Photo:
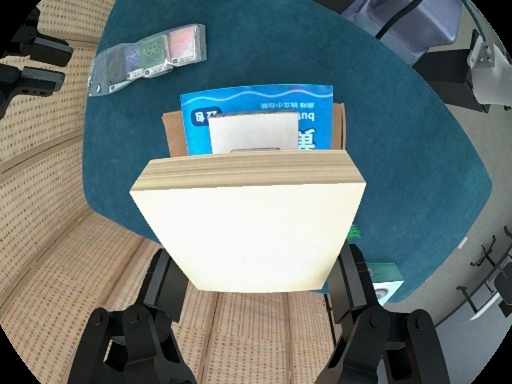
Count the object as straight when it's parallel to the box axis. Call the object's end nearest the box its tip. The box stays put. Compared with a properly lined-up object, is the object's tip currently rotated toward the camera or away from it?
The tip is rotated 13° toward the camera.
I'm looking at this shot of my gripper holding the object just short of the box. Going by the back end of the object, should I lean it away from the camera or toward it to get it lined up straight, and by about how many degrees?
Toward the camera, 13°
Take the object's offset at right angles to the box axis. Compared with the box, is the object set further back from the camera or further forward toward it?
Further forward
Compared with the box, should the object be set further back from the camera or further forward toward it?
Further back
